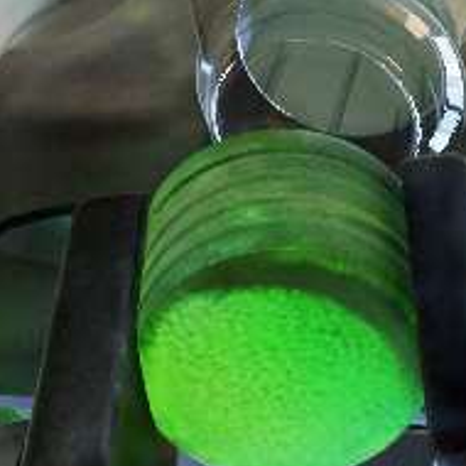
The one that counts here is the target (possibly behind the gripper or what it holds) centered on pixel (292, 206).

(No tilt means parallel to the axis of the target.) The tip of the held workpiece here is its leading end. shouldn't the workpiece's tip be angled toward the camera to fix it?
yes
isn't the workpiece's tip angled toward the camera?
no
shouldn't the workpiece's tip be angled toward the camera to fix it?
yes
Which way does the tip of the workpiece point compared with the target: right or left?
Left
